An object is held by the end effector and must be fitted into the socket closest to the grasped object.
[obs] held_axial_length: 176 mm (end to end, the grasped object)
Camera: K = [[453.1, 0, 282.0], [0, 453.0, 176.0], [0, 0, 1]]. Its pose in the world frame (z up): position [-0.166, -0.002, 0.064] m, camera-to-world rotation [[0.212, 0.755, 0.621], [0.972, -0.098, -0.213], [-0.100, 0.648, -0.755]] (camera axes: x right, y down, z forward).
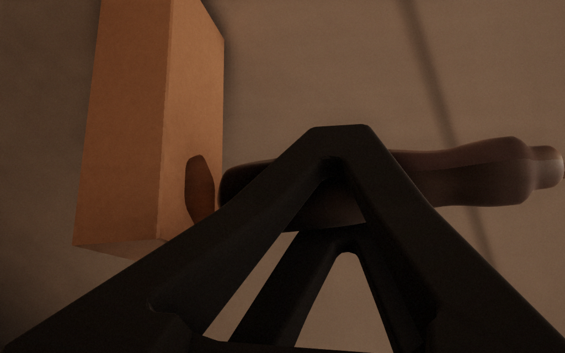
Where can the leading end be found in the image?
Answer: (221, 202)
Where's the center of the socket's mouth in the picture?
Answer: (201, 192)
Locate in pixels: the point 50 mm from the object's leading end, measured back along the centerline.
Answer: (427, 178)
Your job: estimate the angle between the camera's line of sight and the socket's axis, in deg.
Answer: 67 degrees
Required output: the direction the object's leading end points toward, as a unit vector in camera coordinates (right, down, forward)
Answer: [-0.97, 0.12, 0.20]
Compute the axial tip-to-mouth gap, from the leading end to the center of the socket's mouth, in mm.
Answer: 6.7 mm
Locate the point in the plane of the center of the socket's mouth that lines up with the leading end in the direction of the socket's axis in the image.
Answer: (196, 204)
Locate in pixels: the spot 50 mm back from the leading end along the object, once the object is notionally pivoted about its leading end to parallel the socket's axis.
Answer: (428, 183)
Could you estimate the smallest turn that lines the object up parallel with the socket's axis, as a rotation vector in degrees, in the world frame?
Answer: [1, 0, 0]
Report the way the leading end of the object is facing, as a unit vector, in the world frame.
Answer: [0.01, -1.00, 0.02]
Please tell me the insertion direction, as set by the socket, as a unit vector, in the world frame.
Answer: [0.00, -1.00, 0.00]
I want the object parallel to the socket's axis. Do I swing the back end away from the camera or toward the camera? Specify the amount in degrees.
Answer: toward, 1 degree
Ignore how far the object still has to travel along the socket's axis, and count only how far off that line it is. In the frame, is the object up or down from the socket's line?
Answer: It's down from the line in the frame.
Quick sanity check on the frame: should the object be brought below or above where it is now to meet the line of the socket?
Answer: Above
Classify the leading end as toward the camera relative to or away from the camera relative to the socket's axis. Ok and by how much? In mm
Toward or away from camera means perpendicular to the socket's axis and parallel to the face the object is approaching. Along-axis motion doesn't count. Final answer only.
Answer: toward, 3.6 mm
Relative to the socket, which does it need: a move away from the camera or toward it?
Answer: away
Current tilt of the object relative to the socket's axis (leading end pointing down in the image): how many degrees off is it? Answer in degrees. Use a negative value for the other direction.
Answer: 1
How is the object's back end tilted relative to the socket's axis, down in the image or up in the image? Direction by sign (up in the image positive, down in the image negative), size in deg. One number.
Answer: 1
